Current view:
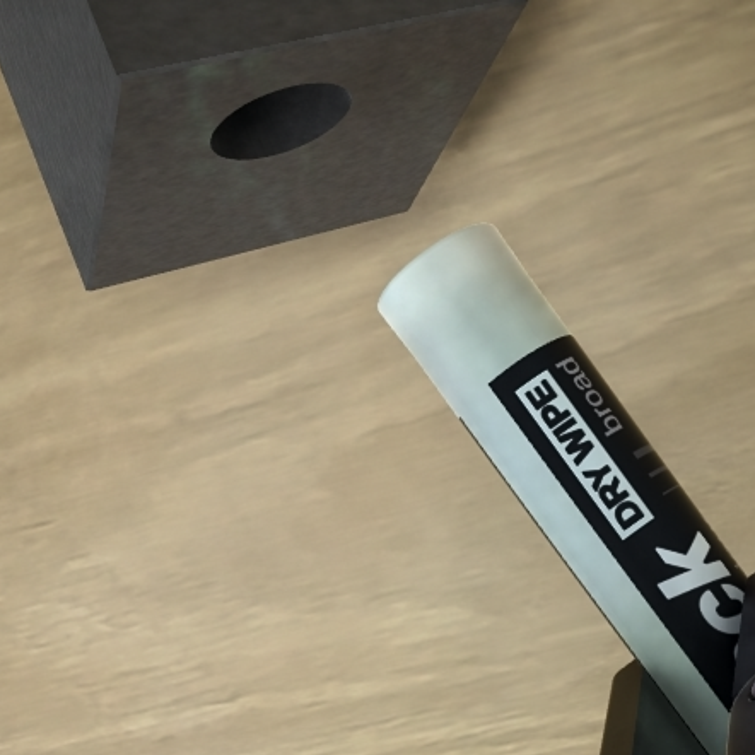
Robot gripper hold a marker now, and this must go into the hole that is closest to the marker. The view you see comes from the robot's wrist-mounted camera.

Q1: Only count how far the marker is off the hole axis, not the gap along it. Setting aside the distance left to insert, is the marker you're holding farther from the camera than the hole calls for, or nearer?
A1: Nearer
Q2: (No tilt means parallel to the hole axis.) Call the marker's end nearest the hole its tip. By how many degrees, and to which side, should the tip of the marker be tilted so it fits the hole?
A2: 13.2° to the right
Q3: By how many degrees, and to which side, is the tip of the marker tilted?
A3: 13.2° to the left
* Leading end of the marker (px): (435, 266)
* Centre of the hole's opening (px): (281, 122)
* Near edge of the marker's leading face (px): (428, 245)
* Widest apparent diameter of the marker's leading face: 144 px
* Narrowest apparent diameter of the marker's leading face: 40 px
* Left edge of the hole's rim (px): (212, 149)
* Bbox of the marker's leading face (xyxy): [375, 220, 493, 311]
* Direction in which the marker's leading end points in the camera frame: [-0.59, -0.80, 0.10]
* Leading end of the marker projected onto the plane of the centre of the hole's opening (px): (358, 81)
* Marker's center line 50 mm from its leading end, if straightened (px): (586, 630)
